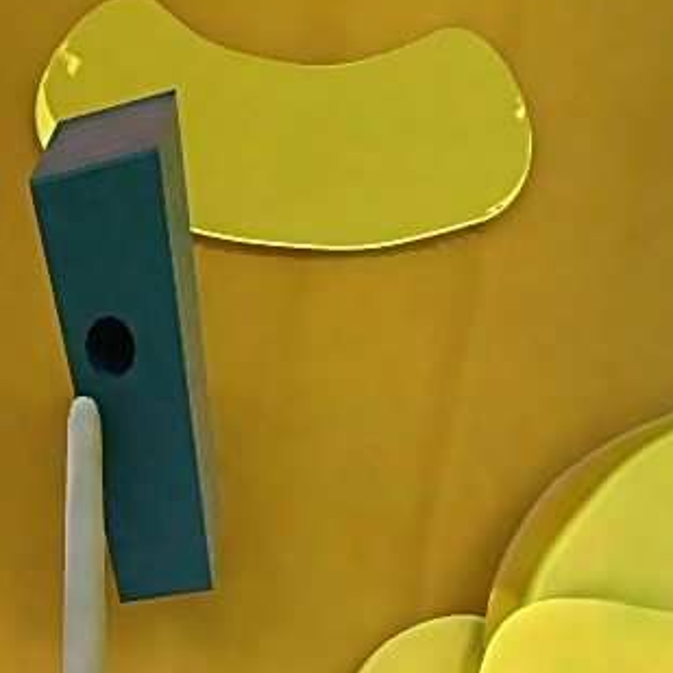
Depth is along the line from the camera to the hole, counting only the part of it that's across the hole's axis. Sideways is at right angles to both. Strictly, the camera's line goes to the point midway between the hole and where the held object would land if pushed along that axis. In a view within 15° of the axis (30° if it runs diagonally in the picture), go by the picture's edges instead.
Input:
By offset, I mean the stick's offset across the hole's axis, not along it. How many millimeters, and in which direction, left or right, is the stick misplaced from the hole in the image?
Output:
1.3 mm, left
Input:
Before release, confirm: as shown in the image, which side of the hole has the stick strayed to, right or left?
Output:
Left
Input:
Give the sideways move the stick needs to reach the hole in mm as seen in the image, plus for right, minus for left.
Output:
+1.3 mm
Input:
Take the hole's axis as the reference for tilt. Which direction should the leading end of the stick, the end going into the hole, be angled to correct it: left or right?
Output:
right
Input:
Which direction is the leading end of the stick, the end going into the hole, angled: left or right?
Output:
left
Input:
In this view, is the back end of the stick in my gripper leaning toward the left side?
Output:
No
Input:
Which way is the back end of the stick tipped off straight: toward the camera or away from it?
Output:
The back end is tipped away from the camera.
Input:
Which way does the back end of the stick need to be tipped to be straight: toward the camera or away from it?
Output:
The back end needs to be tipped toward the camera.
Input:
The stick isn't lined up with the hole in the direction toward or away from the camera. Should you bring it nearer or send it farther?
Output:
Nearer
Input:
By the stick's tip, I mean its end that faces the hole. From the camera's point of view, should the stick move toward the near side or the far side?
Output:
Toward the near side.
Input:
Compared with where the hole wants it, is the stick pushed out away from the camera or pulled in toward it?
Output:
Pushed out
